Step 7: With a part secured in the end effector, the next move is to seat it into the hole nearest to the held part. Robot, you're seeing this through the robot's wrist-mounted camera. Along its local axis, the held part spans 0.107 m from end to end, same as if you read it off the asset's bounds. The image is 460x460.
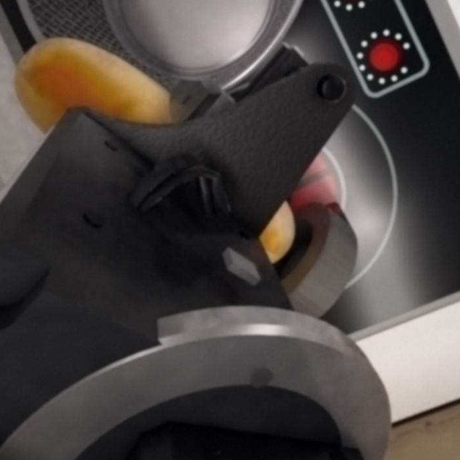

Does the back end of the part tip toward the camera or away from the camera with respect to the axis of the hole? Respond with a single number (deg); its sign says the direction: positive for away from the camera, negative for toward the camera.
-1
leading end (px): [283, 248]
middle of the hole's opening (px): [285, 250]
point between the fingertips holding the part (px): [166, 150]
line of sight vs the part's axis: 63°
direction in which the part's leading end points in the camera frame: [0.74, 0.61, 0.28]
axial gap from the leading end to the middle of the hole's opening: 1.4 mm
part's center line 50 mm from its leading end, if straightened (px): [178, 167]
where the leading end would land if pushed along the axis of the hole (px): [285, 250]
